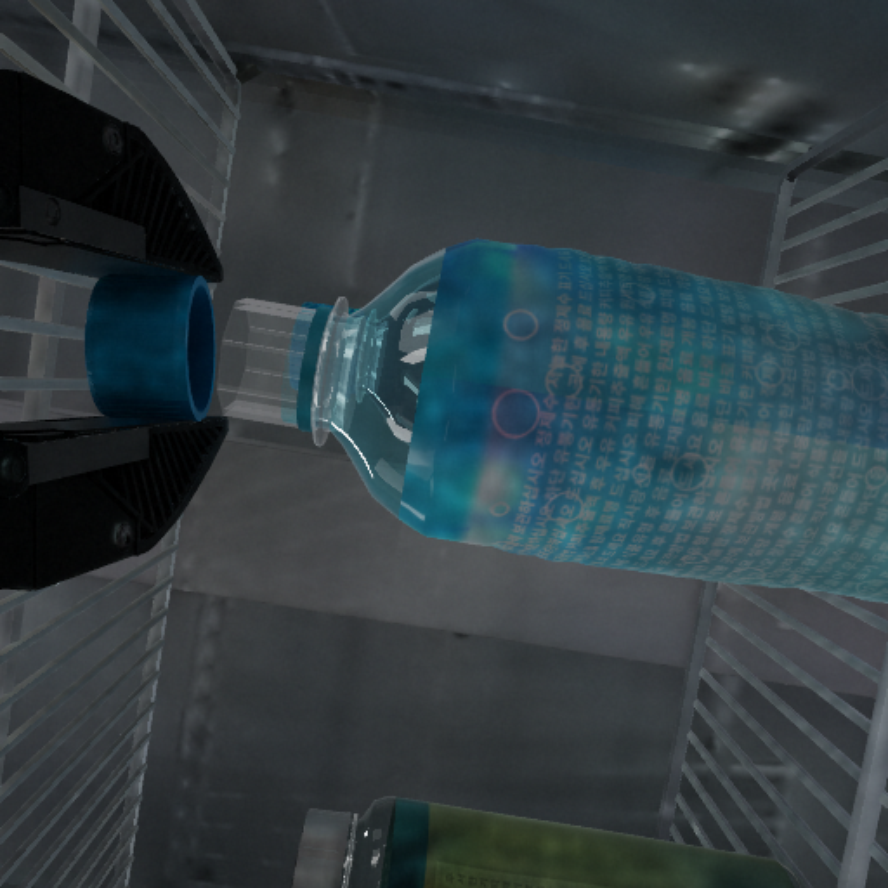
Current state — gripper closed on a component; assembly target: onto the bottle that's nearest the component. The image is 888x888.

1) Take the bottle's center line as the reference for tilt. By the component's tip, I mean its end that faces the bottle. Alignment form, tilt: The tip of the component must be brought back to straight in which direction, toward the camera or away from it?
The tip must be brought back 4° toward the camera.

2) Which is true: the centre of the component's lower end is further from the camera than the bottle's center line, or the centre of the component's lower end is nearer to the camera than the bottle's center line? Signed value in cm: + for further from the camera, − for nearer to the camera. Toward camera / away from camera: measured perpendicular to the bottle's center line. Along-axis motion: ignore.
0.31

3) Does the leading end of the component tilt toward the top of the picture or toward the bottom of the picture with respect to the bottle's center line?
up

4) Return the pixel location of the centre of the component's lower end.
x=202, y=349

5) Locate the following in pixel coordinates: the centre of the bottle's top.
x=234, y=356

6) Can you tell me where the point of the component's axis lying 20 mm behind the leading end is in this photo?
x=107, y=347

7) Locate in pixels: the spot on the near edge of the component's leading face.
x=186, y=346

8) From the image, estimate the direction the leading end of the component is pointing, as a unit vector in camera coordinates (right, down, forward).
[1.00, 0.02, 0.10]

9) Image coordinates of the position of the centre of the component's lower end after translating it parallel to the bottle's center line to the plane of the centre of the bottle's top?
x=238, y=355
